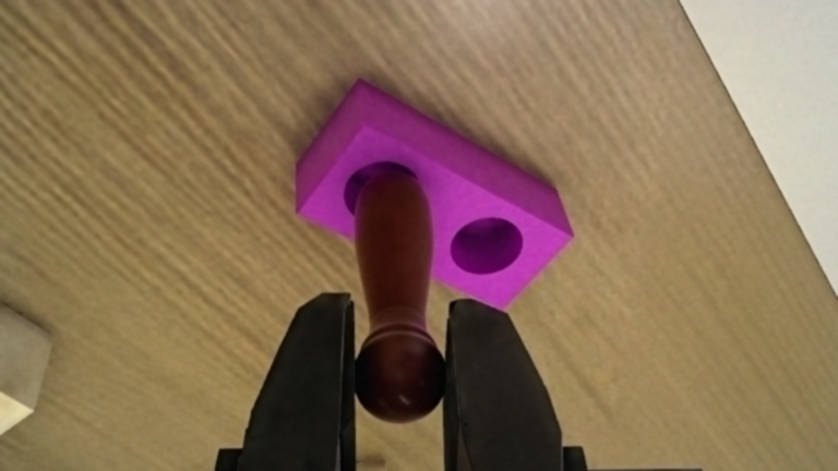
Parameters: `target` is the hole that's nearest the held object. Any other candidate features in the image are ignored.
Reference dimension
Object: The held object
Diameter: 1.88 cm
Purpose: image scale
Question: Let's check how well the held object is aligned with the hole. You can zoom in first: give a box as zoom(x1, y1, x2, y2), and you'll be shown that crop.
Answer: zoom(200, 80, 520, 400)
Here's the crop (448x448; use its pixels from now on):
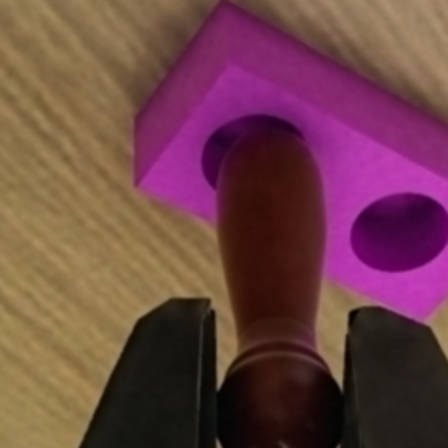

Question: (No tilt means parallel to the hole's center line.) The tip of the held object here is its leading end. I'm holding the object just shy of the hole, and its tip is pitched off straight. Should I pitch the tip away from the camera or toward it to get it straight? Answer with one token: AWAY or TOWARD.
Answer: TOWARD

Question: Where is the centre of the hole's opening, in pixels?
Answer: (255, 160)

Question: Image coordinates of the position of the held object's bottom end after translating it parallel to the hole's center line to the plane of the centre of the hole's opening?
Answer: (268, 159)

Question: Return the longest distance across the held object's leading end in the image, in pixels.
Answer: 95 px

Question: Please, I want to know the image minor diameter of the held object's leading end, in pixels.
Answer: 79 px

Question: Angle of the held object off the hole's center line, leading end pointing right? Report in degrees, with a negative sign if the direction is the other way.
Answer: 3

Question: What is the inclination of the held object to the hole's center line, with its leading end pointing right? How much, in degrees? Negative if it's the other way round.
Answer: 3

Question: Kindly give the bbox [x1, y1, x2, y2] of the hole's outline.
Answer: [201, 114, 309, 203]

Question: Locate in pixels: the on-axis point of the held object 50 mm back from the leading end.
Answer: (277, 351)

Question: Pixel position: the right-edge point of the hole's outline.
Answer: (309, 152)

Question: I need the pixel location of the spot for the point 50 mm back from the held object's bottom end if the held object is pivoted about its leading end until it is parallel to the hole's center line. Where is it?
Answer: (298, 366)

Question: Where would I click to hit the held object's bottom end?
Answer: (269, 166)

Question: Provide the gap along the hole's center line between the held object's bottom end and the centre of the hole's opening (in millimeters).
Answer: 2.0 mm

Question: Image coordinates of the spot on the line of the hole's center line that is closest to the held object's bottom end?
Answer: (256, 166)

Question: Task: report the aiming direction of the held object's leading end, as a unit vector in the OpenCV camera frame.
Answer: [-0.05, -0.57, 0.82]

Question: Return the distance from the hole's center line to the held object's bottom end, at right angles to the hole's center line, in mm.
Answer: 2.3 mm
